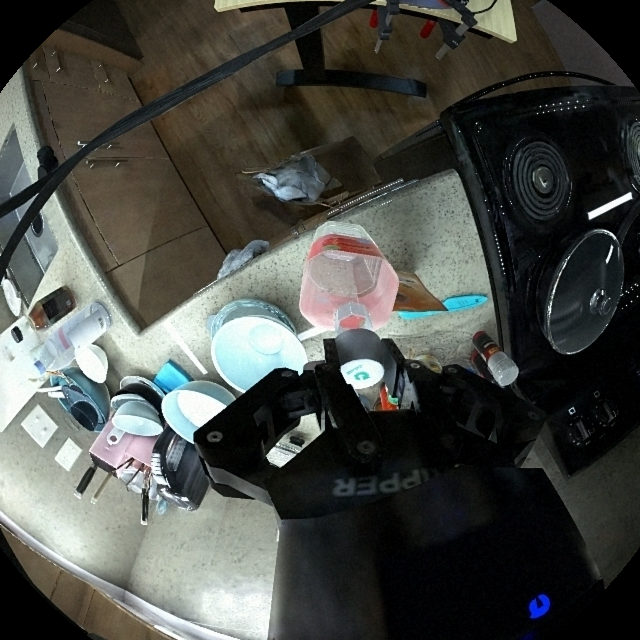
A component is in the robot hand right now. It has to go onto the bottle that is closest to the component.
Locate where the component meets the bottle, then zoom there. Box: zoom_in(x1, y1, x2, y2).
zoom_in(290, 290, 410, 410)
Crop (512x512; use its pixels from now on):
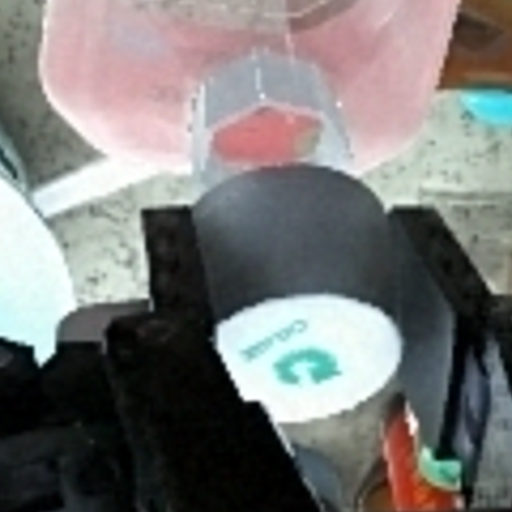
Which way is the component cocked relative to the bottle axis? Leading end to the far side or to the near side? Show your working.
Leading end at [282, 241]
20 mm back along its center line: [297, 344]
If it were straight, that would be at [293, 321]
The difference has a component of 25.2 px to the far side
At about 5.62 px/mm, that's 25.2 / 5.62 = 4.5 mm
Its tail end leans asin(4.5 / 20) = 13° that way, so its leading end points to the near side
Answer: near side
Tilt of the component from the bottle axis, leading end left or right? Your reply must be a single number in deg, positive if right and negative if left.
0
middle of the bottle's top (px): [272, 171]
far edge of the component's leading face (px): [291, 310]
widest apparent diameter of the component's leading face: 216 px
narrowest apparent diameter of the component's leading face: 146 px
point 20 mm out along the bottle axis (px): [281, 237]
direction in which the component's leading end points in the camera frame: [-0.01, -0.65, 0.76]
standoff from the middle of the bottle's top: 20.8 mm
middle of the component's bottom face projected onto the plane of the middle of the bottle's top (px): [272, 172]
